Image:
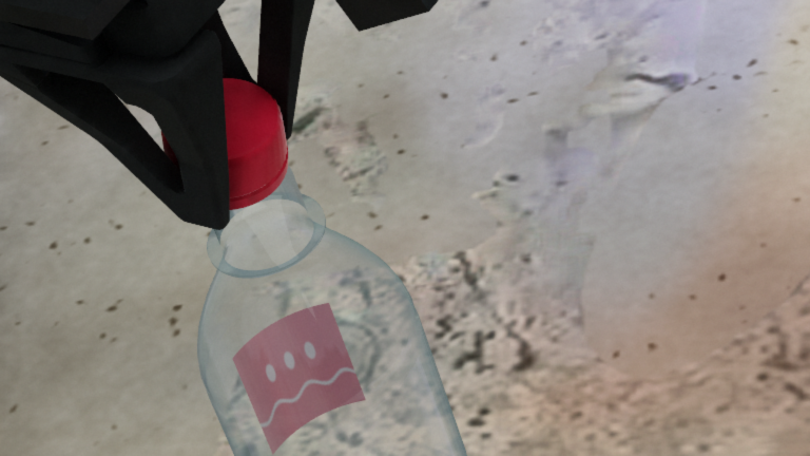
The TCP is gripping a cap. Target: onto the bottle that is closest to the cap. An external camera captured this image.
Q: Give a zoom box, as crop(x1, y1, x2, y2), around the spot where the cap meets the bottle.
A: crop(180, 90, 370, 280)
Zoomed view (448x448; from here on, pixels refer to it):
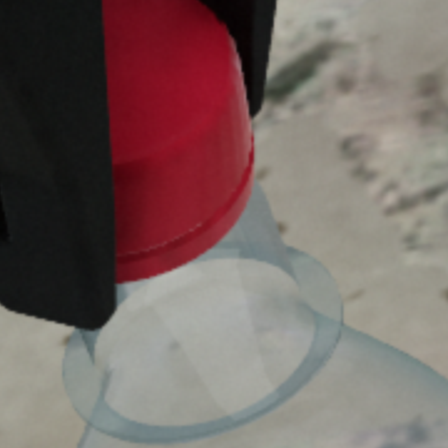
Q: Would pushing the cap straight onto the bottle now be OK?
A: No. Tilt the cap's tail end 8.6° left and 11.2° away from the camera, pivoting on its leading end. Move the cap 2.7 mm right and 3.0 mm towards the camera. Then slide it straight on.
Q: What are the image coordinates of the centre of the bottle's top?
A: [160, 232]
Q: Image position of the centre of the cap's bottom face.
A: [113, 178]
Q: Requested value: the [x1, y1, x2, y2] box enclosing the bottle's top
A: [53, 159, 268, 308]
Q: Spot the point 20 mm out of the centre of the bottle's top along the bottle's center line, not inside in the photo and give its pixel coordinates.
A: [107, 96]
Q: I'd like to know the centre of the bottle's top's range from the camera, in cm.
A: 65.8 cm
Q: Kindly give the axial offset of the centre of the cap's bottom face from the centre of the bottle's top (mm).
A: 7.2 mm
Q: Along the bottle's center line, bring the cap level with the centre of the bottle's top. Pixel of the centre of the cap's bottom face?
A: [132, 226]
